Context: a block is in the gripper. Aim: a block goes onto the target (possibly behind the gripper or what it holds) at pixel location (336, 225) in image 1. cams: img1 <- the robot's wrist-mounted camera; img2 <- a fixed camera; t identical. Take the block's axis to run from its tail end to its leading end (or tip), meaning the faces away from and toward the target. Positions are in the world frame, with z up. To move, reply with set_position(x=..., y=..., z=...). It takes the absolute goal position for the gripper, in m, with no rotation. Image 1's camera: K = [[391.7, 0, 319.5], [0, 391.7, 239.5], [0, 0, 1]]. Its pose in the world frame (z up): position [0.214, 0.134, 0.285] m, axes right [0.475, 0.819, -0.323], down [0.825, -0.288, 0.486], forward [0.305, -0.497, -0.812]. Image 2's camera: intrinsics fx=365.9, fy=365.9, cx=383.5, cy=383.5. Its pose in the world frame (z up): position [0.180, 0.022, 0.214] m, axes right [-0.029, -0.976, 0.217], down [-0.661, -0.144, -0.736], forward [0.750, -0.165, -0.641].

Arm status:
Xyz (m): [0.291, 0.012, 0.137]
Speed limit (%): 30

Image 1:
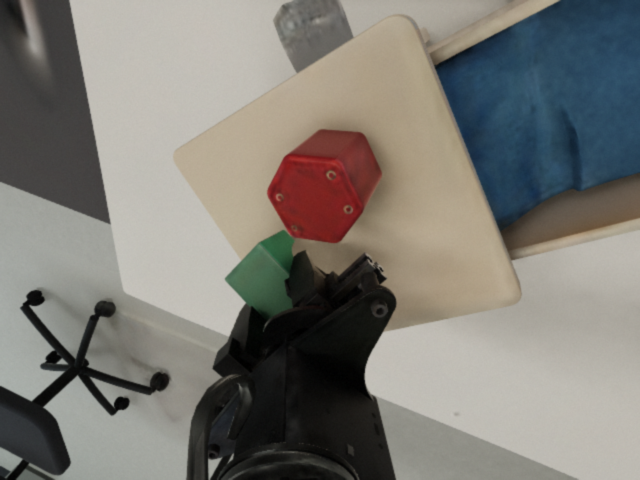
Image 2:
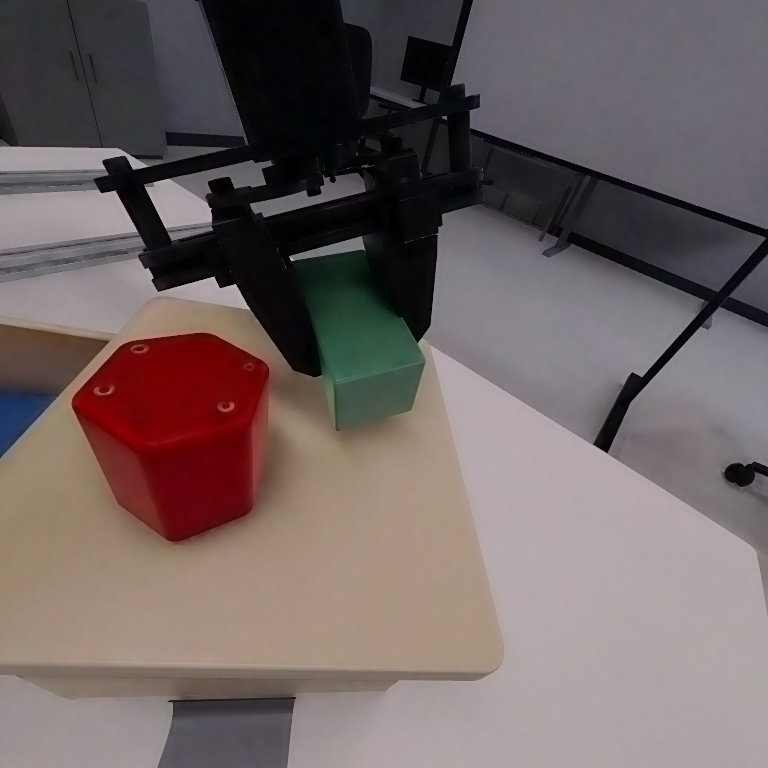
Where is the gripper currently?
[0.291, 0.012, 0.137]

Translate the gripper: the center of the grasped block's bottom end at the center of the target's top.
set_position(x=0.272, y=0.037, z=0.118)

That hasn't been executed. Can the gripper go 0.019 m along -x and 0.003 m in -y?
set_position(x=0.272, y=0.009, z=0.137)
